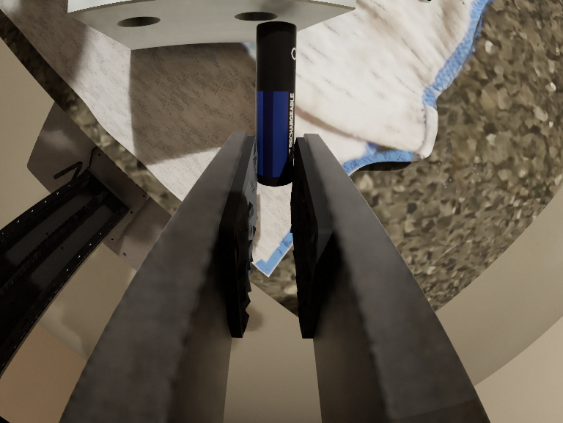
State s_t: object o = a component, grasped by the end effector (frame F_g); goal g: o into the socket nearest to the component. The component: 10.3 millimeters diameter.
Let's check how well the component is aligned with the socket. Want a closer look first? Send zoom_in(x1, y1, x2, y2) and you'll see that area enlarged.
zoom_in(190, 0, 380, 190)
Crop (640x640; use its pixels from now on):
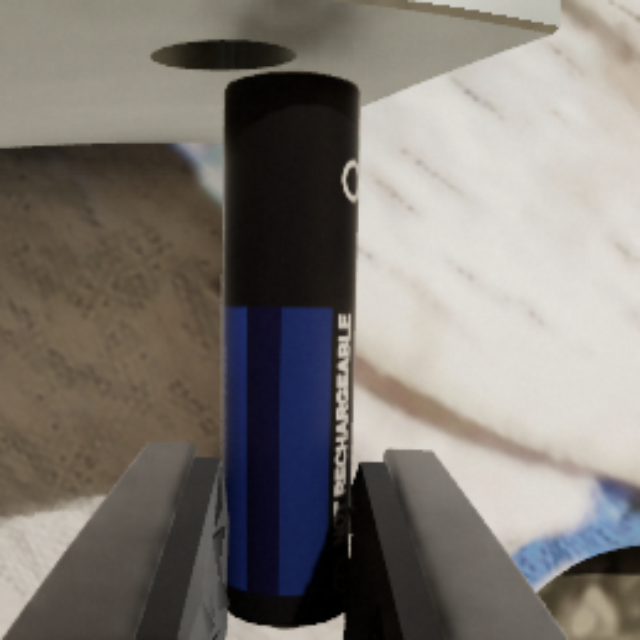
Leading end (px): (292, 80)
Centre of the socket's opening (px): (223, 56)
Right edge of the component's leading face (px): (360, 83)
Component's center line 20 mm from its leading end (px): (288, 330)
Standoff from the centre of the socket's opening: 3 mm
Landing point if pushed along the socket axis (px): (293, 47)
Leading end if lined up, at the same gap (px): (222, 88)
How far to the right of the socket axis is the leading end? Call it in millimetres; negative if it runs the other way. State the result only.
5
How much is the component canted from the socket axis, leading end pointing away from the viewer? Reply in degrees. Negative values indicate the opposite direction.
1
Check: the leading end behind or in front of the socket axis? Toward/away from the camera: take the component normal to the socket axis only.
In front
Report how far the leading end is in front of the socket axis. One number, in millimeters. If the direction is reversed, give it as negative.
3
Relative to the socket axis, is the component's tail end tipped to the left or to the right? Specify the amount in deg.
0°
